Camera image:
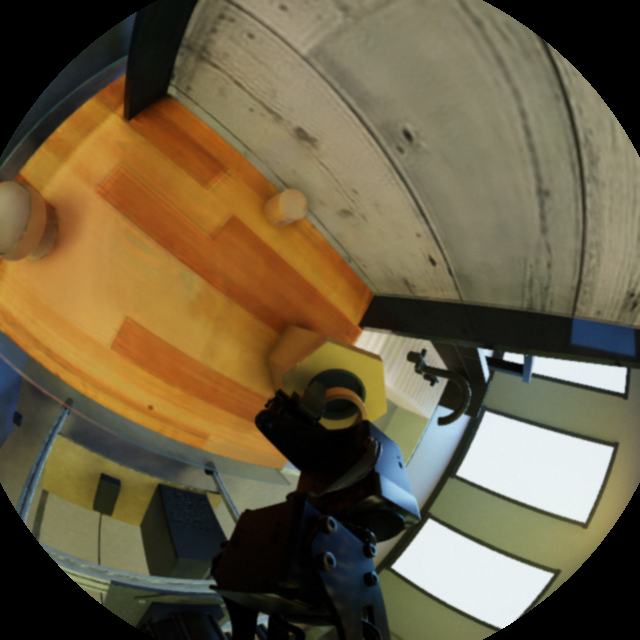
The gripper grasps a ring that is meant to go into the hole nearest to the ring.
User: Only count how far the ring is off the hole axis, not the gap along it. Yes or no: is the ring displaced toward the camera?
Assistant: No
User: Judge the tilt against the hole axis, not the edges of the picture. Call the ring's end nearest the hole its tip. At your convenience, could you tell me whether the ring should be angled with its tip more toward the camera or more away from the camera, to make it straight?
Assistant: Toward
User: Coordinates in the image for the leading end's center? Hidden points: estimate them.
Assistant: (337, 411)
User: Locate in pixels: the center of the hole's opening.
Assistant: (335, 395)
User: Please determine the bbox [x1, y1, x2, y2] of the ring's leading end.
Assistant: [310, 387, 363, 434]
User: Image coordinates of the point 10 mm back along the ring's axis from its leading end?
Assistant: (338, 417)
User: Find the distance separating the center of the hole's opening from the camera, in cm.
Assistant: 19.4 cm
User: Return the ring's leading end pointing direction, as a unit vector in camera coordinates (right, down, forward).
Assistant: [-0.03, -0.04, 1.00]
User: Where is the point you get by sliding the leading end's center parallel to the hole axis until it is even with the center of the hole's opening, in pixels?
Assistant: (337, 405)
